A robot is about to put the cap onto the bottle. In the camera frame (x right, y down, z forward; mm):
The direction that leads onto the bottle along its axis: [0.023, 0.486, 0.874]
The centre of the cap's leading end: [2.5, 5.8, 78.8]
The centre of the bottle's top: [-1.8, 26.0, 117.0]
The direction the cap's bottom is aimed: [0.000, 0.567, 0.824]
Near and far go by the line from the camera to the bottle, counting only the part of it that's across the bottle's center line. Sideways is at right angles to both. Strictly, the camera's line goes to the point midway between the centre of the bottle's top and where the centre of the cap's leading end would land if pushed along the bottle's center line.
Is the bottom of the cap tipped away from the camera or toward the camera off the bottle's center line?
Toward
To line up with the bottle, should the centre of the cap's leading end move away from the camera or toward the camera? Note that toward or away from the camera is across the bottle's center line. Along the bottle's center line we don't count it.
Away
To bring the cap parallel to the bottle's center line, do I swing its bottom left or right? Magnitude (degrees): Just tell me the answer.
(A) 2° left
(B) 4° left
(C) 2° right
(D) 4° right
C
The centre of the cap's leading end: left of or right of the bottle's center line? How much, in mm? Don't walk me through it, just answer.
Right, 5.1 mm
